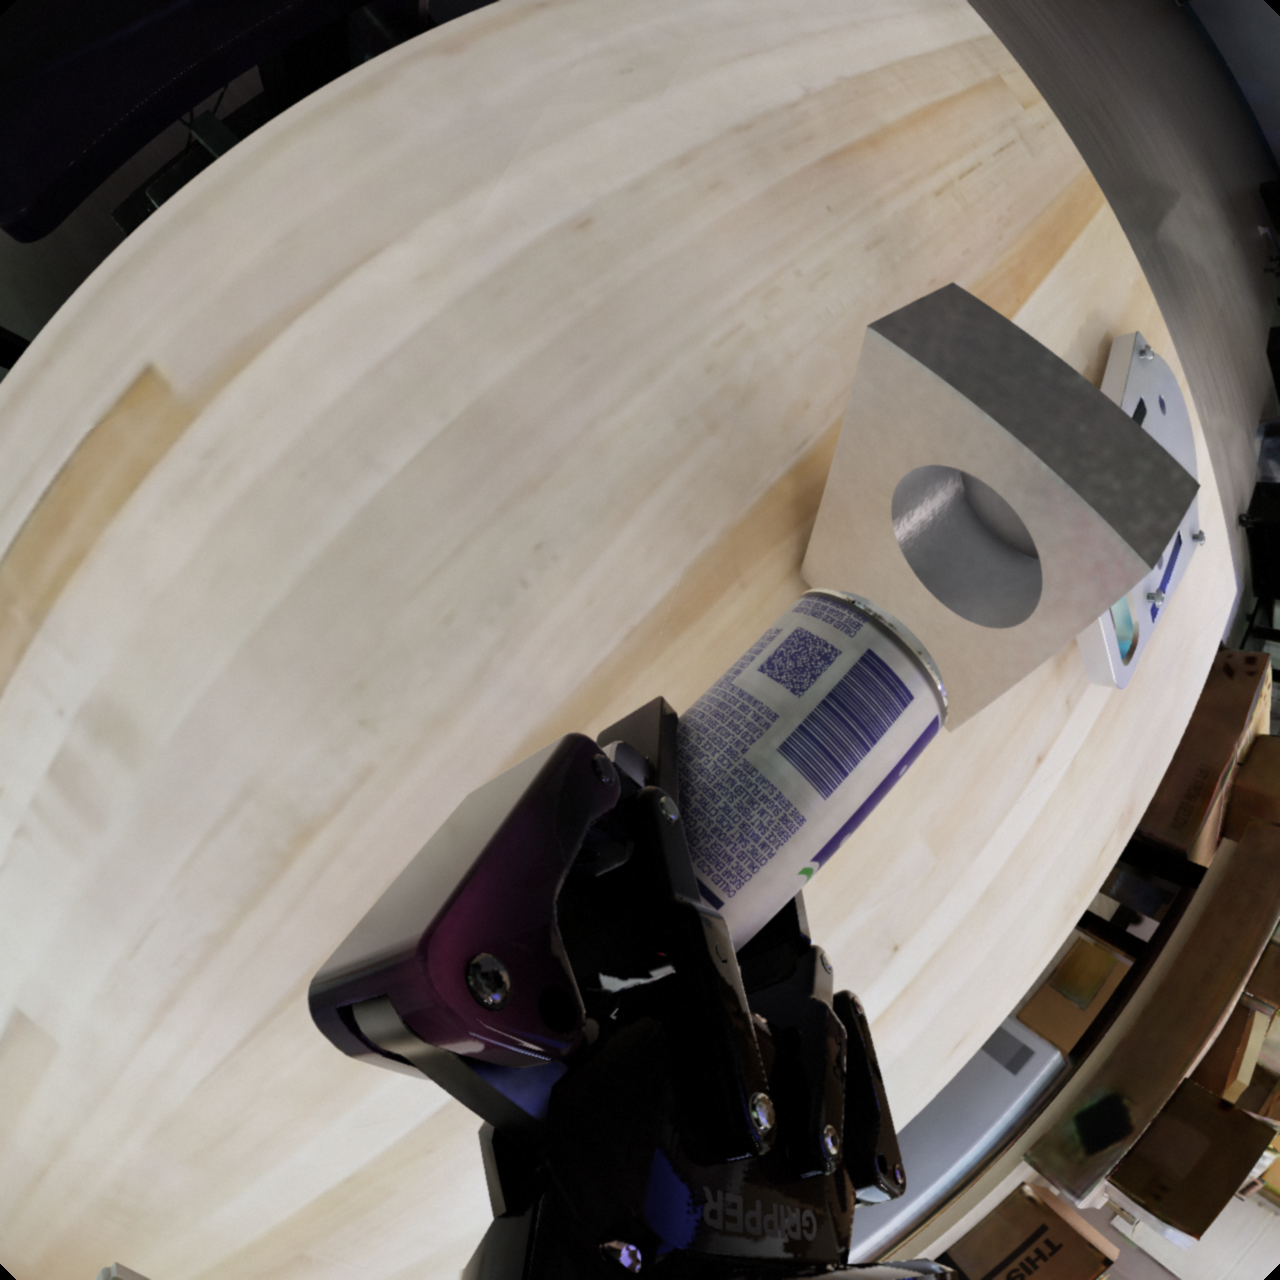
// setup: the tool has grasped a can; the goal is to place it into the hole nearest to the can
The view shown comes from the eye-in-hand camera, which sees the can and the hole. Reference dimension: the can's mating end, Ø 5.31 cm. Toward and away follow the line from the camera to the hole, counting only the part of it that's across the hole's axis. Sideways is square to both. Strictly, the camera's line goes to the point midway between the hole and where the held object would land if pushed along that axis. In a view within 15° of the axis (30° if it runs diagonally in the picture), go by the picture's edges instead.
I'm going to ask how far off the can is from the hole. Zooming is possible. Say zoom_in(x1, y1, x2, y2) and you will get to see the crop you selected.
zoom_in(500, 380, 1100, 980)
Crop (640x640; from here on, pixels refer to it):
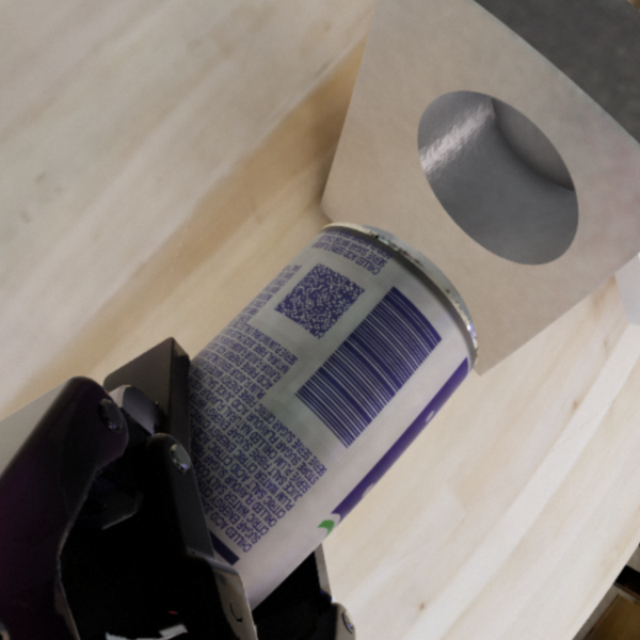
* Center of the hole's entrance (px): (493, 181)
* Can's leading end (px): (406, 288)
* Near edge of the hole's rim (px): (542, 131)
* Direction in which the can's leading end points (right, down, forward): [0.72, -0.68, 0.15]
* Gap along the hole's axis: 36.1 mm
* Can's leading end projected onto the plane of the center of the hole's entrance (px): (487, 212)
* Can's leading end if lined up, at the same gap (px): (409, 259)
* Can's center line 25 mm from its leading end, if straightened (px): (338, 349)
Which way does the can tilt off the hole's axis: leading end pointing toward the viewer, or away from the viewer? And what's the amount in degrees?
4 degrees toward
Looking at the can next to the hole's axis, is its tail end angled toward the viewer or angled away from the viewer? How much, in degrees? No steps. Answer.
4 degrees away
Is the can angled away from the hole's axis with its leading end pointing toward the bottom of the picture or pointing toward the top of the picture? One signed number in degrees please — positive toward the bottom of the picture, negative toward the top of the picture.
-6
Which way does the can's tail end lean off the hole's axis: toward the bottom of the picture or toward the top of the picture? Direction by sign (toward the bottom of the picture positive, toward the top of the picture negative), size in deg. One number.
6
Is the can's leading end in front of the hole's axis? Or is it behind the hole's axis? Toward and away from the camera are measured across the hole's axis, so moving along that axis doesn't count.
Behind
